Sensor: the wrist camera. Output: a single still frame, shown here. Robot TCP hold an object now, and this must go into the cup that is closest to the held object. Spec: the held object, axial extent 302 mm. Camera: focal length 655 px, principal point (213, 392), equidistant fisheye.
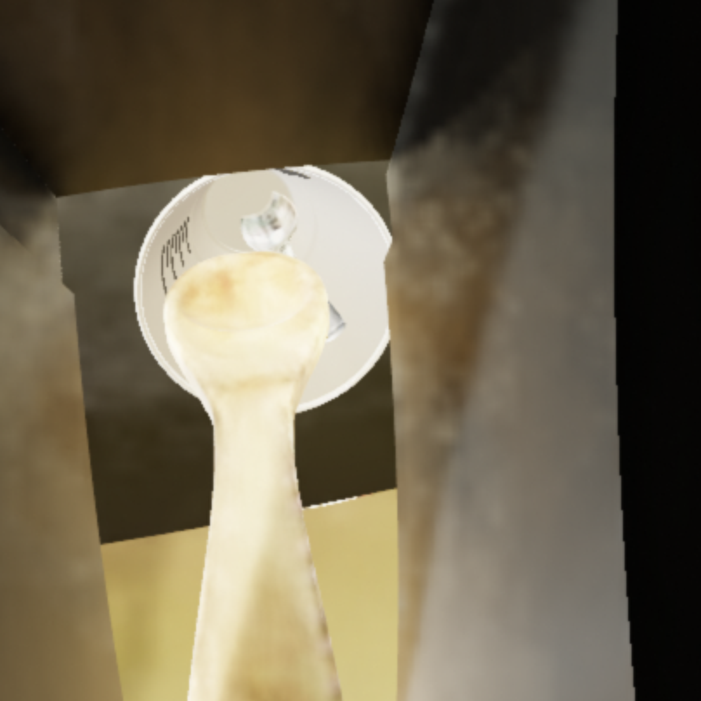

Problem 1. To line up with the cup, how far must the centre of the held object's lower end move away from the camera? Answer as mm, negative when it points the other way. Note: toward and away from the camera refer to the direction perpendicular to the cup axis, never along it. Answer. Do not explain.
17.4
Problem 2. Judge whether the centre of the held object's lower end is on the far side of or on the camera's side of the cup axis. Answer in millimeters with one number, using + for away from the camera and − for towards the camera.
-17.4
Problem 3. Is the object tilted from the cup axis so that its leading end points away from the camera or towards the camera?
Towards
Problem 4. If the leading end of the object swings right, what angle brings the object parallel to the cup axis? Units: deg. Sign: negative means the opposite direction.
-1.4
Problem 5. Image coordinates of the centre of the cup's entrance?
(270, 296)
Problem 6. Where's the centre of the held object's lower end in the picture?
(241, 260)
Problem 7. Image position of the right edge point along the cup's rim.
(396, 272)
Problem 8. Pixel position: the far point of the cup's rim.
(292, 409)
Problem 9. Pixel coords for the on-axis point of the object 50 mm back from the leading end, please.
(244, 312)
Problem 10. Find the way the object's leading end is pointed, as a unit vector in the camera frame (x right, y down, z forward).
[0.02, -0.46, 0.89]
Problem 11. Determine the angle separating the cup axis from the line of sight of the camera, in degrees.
17.8 degrees
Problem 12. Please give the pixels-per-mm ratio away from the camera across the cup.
2.6
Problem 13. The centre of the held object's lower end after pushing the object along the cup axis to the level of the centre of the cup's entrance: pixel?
(240, 254)
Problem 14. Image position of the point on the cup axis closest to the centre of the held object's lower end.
(272, 304)
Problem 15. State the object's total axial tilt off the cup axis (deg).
2.2 degrees
